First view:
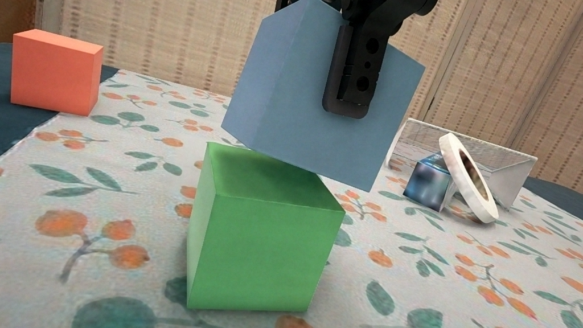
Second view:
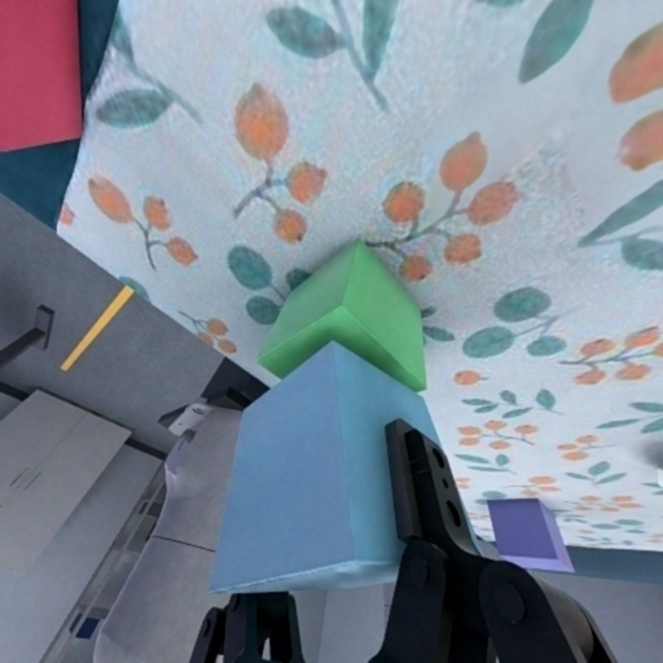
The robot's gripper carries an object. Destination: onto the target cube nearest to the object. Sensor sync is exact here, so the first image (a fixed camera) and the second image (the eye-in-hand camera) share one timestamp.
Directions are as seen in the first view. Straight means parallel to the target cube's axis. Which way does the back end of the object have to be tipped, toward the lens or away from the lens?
Toward the lens
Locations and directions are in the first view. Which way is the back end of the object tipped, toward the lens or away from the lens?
Away from the lens
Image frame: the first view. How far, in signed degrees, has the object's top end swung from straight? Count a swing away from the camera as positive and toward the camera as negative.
+14°
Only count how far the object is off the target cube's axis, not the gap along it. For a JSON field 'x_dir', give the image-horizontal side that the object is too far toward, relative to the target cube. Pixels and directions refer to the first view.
right
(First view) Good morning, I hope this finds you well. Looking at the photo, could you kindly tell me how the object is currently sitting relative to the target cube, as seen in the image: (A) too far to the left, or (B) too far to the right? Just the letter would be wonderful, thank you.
B
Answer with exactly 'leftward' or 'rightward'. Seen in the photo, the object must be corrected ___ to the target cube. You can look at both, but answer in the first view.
leftward
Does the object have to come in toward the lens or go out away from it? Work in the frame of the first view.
out
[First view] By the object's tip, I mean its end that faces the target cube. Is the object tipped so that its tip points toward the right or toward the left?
Its tip points toward the left.
